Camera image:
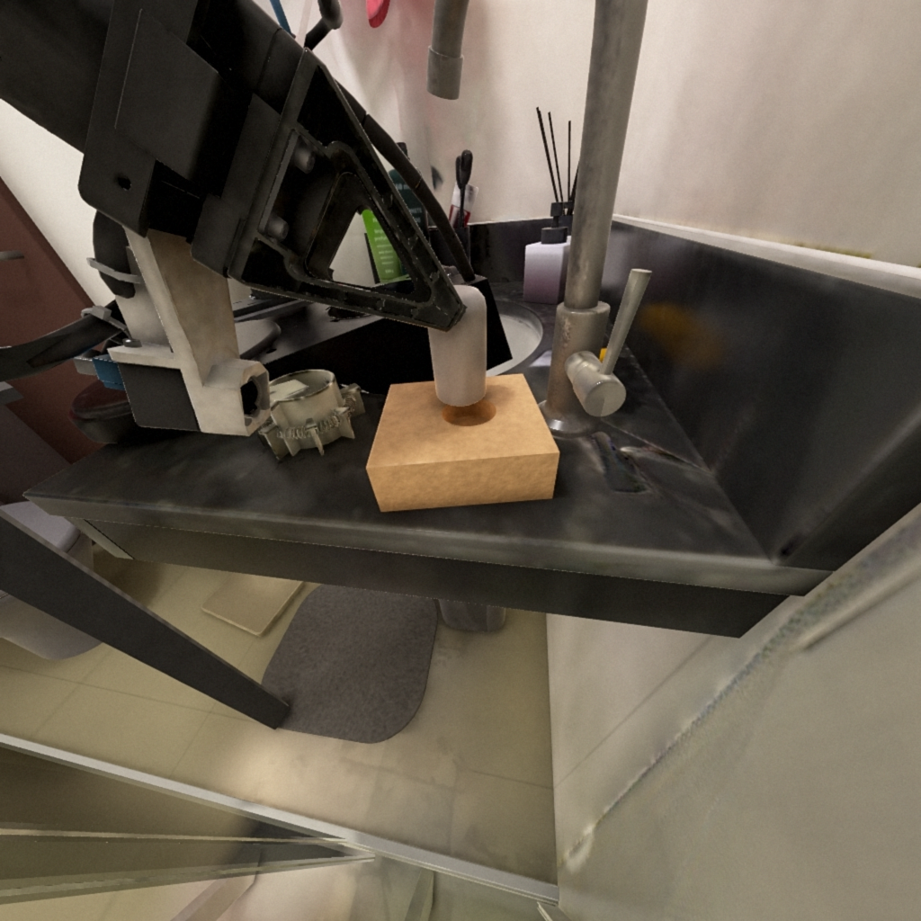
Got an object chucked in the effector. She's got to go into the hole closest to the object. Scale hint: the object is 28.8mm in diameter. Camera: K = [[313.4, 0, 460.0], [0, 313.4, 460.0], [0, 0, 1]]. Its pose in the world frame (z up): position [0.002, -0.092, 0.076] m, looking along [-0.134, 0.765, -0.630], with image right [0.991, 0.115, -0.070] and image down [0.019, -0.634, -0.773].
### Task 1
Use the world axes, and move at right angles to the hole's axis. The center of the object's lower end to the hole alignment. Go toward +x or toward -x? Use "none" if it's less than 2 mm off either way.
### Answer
+x

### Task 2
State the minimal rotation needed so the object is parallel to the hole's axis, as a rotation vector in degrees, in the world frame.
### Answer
[-6, -2, 0]

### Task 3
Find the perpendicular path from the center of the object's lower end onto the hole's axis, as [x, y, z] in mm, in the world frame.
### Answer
[5.8, -16.1, 0.0]

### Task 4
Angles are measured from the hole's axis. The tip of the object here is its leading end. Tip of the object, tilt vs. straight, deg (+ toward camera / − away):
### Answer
-6°

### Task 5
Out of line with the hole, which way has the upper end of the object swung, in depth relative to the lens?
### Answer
Toward the lens

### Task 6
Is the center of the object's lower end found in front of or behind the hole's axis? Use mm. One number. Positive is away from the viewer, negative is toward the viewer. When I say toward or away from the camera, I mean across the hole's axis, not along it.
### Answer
+16.7

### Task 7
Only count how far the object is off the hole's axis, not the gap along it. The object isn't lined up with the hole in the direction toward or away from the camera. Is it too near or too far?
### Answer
Too far

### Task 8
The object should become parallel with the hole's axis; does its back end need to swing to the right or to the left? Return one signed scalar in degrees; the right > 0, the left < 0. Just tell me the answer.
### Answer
-1

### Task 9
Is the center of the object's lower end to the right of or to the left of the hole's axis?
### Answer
Left

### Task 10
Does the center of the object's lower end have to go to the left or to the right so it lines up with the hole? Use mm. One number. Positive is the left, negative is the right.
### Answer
-3.6

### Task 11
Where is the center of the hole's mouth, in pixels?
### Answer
(468, 411)

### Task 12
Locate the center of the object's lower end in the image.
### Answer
(461, 392)

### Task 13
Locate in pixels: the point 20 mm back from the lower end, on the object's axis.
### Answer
(459, 361)

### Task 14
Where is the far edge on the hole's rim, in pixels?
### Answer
(467, 398)

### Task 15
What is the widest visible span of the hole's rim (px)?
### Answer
55

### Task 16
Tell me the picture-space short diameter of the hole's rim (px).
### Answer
28

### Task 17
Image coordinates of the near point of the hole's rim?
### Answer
(470, 426)

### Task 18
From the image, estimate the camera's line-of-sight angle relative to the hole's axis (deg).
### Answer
60

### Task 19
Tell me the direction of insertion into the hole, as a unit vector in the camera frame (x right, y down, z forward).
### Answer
[0.07, 0.77, 0.63]

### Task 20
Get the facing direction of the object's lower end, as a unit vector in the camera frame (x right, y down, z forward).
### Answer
[0.06, 0.70, 0.71]

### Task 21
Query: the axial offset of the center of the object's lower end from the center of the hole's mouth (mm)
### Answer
2.7

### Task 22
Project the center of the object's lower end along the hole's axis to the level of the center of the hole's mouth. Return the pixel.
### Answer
(461, 397)
